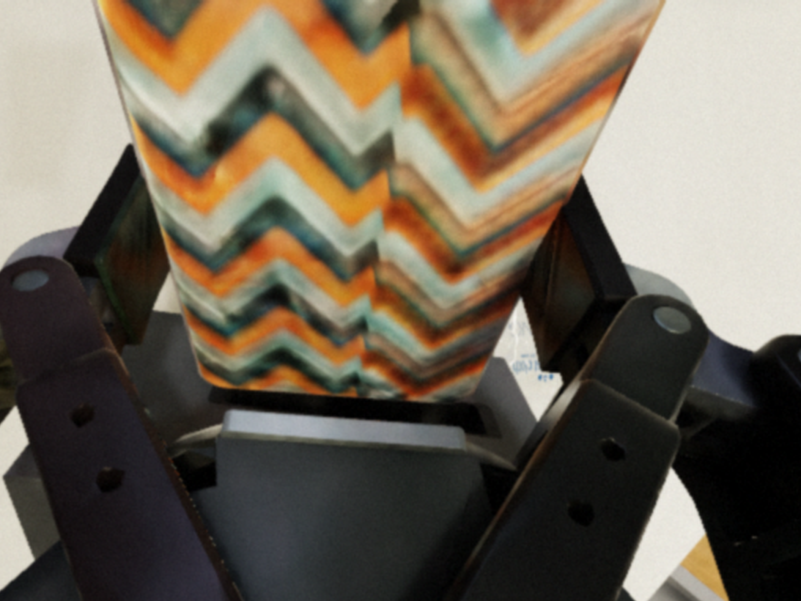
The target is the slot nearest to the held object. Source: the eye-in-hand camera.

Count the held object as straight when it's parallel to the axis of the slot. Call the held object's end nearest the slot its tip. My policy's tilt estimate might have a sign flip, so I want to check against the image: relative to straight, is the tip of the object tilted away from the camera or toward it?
The tip is tilted away from the camera.
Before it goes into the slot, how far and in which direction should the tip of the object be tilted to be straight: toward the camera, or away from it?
17° toward the camera
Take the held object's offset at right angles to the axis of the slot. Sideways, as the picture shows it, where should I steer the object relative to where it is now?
Further right
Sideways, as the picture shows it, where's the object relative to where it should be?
Too far left
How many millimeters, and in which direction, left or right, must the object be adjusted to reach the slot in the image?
8.2 mm, right
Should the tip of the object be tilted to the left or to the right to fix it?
The tip should be tilted to the left.
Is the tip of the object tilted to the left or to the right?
The tip is tilted to the right.
